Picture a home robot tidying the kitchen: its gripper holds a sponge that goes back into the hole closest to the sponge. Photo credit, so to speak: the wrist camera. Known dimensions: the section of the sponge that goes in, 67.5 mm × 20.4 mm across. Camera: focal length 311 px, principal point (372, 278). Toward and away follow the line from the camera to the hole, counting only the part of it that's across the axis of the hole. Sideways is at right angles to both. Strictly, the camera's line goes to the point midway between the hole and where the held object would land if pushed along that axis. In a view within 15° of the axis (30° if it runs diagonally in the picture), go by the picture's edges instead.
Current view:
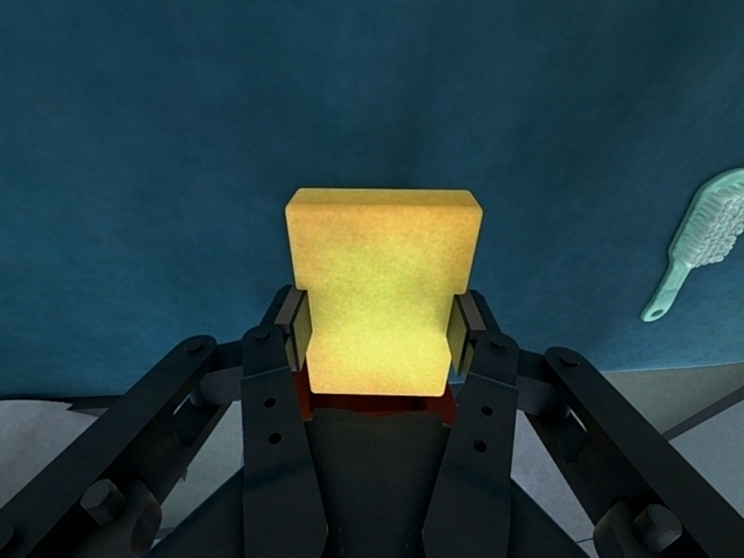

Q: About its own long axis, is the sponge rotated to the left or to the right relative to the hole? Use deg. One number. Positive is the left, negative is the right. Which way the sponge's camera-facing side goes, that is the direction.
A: +13
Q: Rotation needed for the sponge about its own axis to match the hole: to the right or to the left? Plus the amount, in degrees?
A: right, 13°
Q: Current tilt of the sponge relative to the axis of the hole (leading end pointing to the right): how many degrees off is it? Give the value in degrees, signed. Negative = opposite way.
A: +18
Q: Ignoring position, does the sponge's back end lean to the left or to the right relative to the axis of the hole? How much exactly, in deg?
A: left, 18°
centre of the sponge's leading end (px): (377, 379)
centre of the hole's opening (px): (369, 393)
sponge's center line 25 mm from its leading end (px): (377, 346)
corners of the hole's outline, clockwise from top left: (308, 376), (418, 376), (428, 409), (309, 414)
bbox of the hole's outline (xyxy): [308, 376, 428, 414]
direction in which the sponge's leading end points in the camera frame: [0.01, 0.83, 0.56]
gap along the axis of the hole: 16.0 mm
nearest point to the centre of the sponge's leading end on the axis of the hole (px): (378, 378)
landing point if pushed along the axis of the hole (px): (368, 395)
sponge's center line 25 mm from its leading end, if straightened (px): (392, 351)
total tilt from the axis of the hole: 18°
